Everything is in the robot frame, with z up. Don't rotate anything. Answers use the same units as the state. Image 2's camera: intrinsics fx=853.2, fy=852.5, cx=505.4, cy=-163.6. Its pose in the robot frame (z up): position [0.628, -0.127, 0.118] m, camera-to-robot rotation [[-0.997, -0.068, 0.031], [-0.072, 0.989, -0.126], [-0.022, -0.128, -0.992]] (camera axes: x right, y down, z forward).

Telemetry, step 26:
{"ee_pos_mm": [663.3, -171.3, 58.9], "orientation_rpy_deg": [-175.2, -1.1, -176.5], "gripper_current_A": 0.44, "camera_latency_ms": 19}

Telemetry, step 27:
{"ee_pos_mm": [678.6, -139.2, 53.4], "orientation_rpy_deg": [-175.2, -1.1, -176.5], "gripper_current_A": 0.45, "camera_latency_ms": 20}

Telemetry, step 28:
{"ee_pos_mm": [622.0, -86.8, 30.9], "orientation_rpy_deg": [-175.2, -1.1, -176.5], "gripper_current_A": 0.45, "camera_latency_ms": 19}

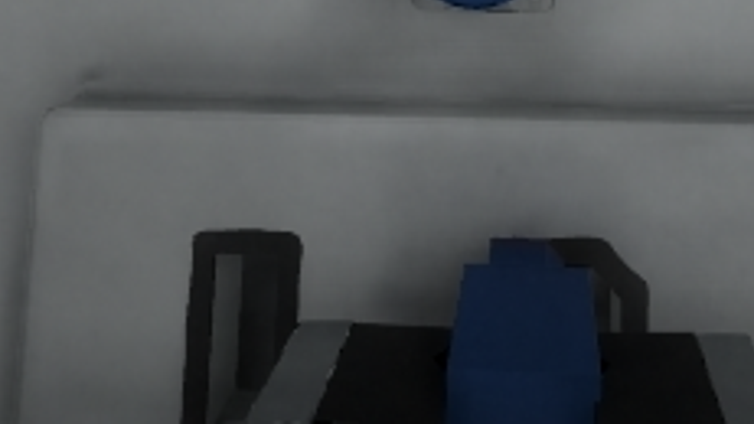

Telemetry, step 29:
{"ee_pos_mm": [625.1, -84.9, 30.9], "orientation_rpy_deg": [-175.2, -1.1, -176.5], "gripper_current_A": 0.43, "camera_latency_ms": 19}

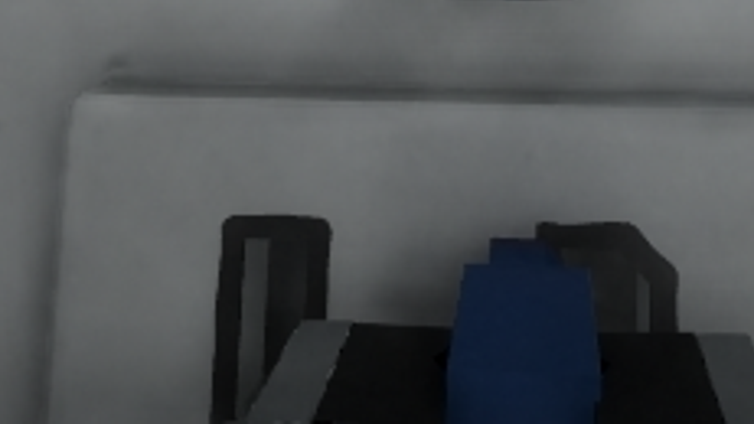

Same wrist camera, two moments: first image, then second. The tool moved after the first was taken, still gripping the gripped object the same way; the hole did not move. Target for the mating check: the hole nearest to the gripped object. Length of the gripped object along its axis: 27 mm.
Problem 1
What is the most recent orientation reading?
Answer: [-175.2, -1.1, -176.5]
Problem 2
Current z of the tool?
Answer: 30.9
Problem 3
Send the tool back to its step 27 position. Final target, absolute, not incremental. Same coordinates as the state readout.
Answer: [678.6, -139.2, 53.4]
